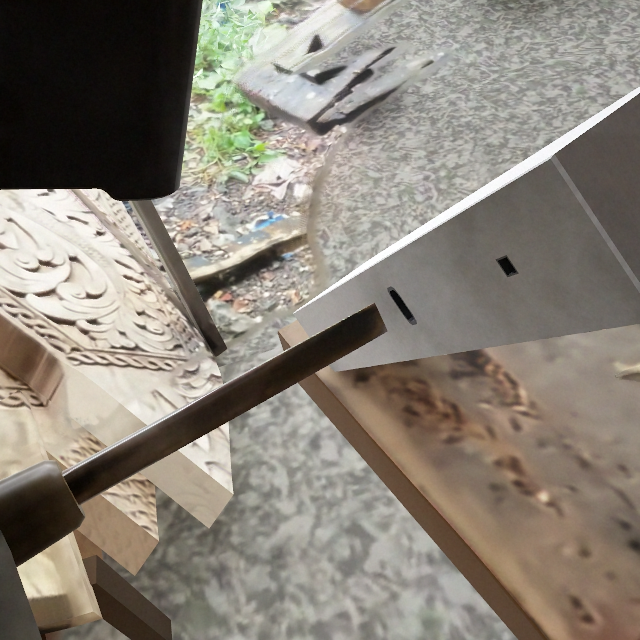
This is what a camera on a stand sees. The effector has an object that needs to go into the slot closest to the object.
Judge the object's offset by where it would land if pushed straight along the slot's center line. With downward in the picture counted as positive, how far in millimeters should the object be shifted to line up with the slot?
+1 mm
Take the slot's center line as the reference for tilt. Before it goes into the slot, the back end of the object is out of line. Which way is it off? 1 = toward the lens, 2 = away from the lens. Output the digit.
1
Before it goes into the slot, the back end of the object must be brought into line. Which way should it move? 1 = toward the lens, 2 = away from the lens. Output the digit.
2
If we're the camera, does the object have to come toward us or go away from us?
away from us
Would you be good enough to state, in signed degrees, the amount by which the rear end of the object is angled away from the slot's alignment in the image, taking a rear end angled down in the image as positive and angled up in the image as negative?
-7°
